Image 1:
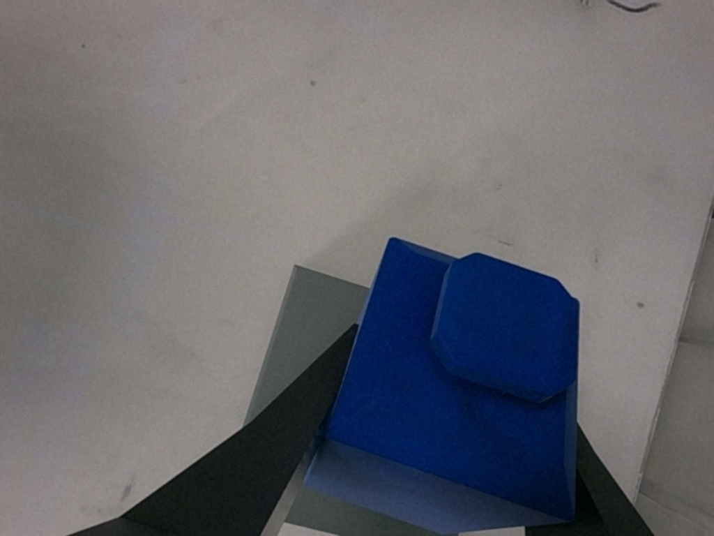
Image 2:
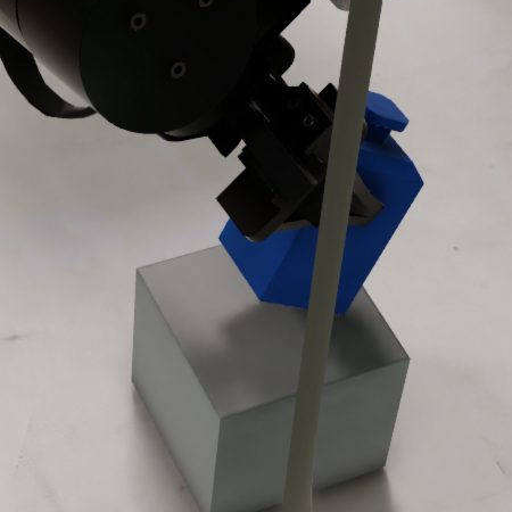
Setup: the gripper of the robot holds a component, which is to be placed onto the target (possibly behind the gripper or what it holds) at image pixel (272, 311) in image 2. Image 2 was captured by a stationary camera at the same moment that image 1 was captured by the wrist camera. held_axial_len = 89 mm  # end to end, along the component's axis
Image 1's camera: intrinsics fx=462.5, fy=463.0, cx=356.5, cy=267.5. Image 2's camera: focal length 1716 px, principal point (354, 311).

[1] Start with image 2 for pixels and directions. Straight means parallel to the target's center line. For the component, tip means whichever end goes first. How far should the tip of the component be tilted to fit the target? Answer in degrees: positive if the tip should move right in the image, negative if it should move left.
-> +20°

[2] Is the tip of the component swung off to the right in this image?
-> No.

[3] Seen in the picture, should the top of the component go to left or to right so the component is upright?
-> left

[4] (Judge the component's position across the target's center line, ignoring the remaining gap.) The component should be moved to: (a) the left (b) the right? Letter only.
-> a

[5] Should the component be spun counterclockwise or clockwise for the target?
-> Counterclockwise

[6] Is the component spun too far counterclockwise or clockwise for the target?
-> Clockwise

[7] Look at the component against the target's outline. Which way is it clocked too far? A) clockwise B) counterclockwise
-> A

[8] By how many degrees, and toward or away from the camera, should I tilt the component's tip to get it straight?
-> 22 degrees, away from the camera.
